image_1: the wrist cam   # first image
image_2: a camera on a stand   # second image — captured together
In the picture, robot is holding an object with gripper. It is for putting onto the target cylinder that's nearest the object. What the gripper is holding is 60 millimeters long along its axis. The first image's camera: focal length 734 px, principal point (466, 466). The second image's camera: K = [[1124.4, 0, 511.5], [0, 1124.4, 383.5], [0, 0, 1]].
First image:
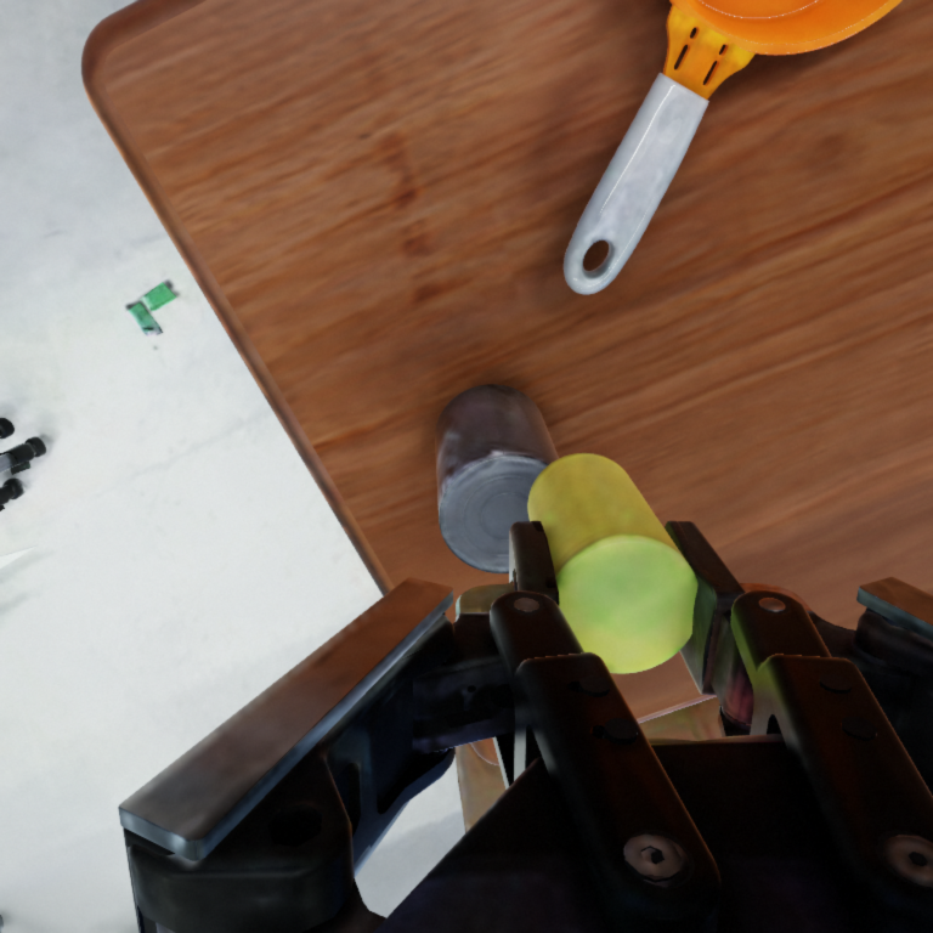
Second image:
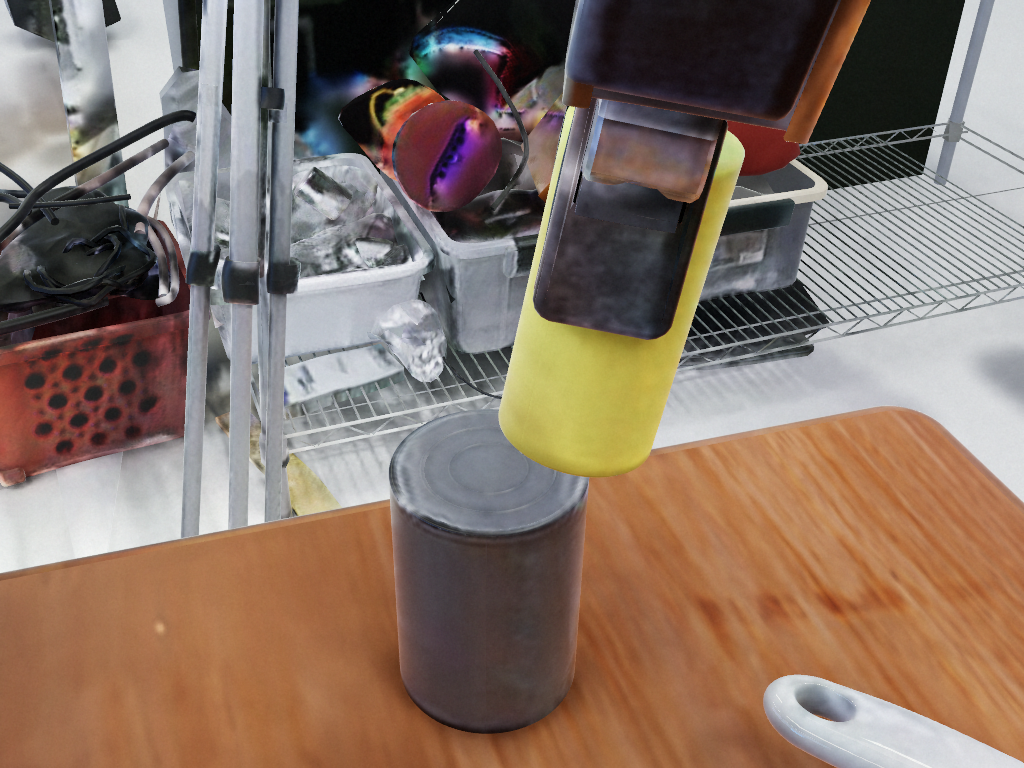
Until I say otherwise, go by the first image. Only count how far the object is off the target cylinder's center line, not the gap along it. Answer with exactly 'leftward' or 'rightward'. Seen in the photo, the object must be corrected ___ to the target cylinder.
leftward
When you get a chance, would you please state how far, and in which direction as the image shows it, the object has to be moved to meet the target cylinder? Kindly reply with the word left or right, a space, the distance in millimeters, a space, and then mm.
left 21.6 mm
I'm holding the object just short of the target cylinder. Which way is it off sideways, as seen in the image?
Right.
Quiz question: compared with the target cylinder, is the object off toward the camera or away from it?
Toward it
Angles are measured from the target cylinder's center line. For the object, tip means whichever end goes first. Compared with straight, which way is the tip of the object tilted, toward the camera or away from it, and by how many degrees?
Away from the camera, 10°
